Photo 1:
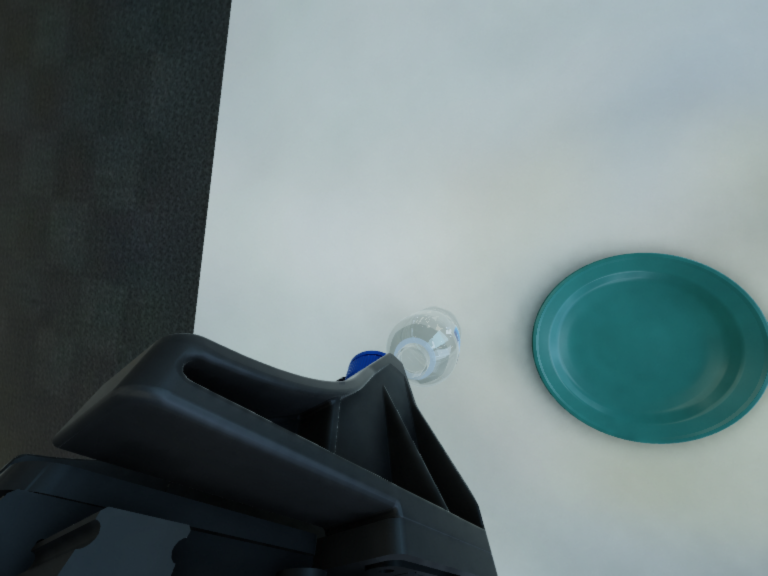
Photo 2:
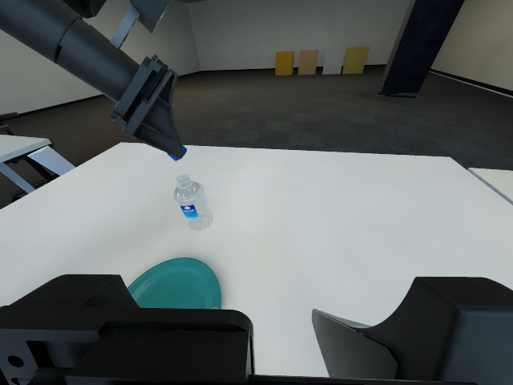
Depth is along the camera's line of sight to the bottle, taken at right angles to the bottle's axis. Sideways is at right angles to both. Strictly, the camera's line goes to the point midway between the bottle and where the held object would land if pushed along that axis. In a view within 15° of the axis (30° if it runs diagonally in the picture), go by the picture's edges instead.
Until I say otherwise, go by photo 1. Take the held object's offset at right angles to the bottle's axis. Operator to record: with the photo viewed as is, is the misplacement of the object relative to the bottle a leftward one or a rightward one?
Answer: Leftward

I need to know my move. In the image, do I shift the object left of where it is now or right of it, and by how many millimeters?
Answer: Right of it, 11.1 mm

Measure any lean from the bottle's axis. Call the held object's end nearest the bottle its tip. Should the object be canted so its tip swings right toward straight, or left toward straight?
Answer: Right

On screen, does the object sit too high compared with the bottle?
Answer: Yes

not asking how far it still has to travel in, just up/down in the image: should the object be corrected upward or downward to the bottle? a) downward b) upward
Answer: a

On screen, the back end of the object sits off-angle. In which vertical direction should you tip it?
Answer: Up
